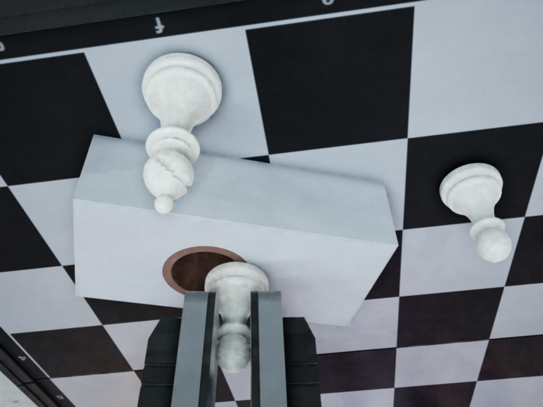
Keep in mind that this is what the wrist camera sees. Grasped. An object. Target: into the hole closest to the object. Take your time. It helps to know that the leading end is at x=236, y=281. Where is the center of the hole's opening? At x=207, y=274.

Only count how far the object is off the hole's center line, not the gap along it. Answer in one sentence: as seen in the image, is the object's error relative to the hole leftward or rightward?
Its error is rightward.

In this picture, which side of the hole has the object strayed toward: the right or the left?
It has strayed toward the right.

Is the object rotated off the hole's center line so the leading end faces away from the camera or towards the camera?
away

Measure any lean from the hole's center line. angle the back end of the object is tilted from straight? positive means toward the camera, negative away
+7°

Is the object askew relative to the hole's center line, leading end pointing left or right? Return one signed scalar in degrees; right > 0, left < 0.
+1

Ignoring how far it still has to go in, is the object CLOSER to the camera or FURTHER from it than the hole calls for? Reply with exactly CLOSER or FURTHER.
FURTHER

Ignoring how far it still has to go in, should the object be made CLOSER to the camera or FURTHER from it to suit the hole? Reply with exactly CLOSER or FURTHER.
CLOSER
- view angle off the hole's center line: 53 degrees

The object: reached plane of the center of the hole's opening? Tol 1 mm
yes
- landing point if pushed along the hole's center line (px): x=236, y=279
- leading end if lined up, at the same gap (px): x=206, y=276
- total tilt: 7 degrees
